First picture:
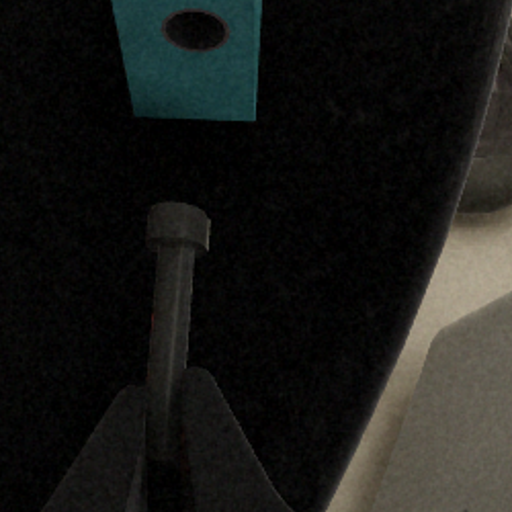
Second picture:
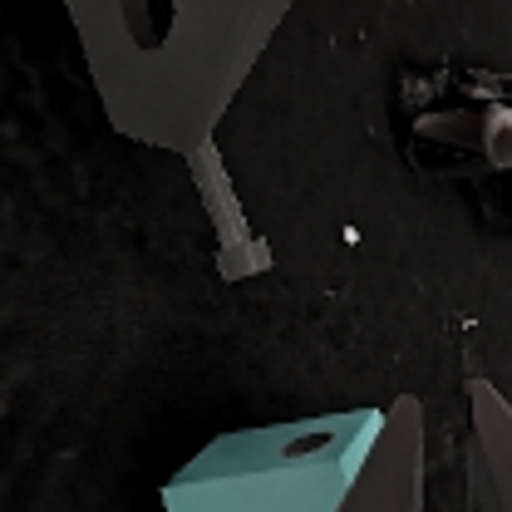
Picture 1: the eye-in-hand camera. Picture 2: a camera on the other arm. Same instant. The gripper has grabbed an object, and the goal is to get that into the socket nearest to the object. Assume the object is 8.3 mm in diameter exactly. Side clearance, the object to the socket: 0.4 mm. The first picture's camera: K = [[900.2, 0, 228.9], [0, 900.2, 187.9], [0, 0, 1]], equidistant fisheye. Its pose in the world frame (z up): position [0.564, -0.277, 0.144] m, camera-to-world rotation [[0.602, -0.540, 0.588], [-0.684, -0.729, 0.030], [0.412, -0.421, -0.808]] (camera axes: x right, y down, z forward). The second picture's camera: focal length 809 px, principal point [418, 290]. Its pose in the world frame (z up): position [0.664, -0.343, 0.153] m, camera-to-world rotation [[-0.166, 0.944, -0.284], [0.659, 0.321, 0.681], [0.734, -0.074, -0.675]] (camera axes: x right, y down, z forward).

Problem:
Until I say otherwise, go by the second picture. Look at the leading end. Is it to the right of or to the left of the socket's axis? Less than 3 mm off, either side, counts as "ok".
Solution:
ok
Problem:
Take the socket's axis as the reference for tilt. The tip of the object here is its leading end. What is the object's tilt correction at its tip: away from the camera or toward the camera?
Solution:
The tip needs 3° away from the camera.
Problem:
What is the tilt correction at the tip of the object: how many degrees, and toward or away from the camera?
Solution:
3° away from the camera
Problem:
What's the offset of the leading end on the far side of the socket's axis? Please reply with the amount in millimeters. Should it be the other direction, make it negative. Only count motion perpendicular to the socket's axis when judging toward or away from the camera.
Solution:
0
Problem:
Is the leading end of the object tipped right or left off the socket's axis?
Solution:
right
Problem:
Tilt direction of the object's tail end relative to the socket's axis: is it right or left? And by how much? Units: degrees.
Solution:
left, 4 deg
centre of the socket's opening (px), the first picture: [195, 31]
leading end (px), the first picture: [179, 211]
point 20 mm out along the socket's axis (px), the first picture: [183, 144]
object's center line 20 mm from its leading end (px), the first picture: [165, 359]
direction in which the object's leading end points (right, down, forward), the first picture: [0.07, -0.91, 0.41]
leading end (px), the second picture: [250, 275]
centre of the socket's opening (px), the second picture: [307, 443]
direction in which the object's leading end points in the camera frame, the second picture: [0.34, 0.93, 0.15]
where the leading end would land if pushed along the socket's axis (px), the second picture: [305, 444]
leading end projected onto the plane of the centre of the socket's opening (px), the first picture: [198, 32]
